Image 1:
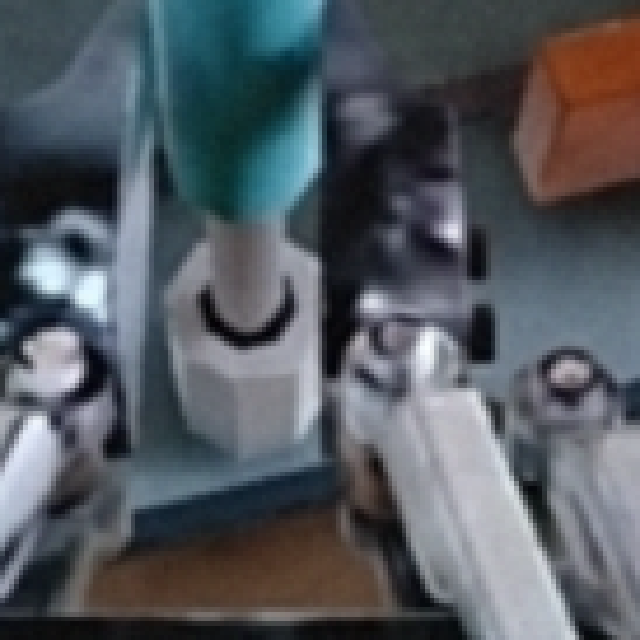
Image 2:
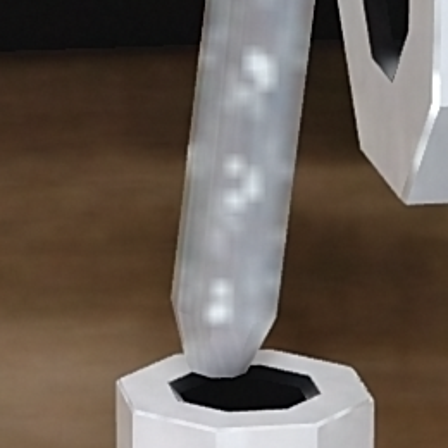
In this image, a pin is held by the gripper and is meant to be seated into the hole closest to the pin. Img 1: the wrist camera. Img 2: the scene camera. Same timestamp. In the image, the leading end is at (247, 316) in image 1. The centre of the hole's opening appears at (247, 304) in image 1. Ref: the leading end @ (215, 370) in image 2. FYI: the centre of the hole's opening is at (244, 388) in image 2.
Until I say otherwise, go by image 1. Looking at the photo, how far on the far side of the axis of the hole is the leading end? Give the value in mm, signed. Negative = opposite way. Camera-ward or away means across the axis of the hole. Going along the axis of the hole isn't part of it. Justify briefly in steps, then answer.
Image 1: leading end at (247, 316), hole at (247, 304)
Image 2: leading end at (215, 370), hole at (244, 388)
Let g be the gap along the axis, d the offset away from image 1's camera, and s the offset to the right in image 1
s ≈ 0.0 mm
In image 1 it looks -1.8 mm out along the axis: 0.37 g + 0.93 d = -1.8
In image 2 it looks 1.6 mm out along the axis: 0.95 g - 0.01 d - 0.32 s = 1.6
Solving: g = 1.7 mm, d = -2.6 mm
Answer: -2.6
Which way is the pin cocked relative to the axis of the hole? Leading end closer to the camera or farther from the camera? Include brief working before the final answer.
If it were straight, the pin would be seen about 21° from end-on
It's seen about 27° from end-on
Its top leans 27 - 21 = 6° farther from the camera, so its leading end points closer to the camera
Answer: closer
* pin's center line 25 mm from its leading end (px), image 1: (244, 225)
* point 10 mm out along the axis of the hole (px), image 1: (246, 276)
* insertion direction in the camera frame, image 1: [0.03, 0.49, 0.87]
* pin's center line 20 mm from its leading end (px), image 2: (241, 158)
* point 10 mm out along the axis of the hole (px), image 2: (245, 282)
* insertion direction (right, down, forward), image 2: [0.01, 0.95, 0.31]
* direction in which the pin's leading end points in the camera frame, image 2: [-0.10, 0.94, 0.31]
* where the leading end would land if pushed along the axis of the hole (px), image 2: (215, 387)
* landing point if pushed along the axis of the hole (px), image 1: (248, 321)
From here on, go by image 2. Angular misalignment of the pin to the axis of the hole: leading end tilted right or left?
left
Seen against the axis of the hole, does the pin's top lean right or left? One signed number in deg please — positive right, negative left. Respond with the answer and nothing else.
+6
